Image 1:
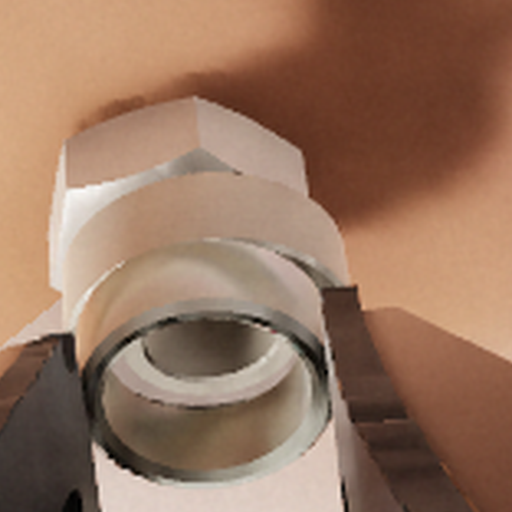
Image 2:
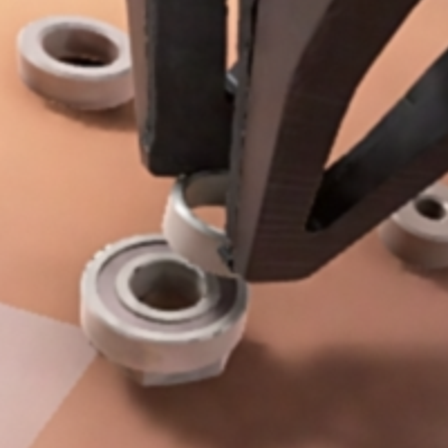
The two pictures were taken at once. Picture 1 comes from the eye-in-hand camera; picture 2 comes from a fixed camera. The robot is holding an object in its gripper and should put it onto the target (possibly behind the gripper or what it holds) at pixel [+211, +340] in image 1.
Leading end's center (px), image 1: (203, 330)
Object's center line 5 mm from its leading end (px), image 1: (206, 381)
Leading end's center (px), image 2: (228, 240)
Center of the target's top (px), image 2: (169, 283)
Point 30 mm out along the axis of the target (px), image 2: (185, 112)
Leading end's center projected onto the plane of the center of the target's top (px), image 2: (224, 267)
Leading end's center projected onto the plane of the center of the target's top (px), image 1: (197, 267)
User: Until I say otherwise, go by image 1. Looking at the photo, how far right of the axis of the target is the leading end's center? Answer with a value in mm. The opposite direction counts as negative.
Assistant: -0.5
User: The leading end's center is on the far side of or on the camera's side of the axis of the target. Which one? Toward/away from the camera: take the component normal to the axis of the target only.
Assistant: Camera's side
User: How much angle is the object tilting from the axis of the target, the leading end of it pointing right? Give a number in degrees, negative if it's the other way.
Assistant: 0.7
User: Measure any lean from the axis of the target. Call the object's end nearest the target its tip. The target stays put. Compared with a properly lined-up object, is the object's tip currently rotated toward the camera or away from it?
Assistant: The tip is rotated 8.2° away from the camera.
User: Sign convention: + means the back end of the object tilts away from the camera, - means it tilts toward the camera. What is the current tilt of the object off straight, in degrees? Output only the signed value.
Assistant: -8.2
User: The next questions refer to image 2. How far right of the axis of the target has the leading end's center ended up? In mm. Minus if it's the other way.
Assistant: 7.0
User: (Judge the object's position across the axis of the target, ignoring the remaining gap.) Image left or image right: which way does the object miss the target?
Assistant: Image right
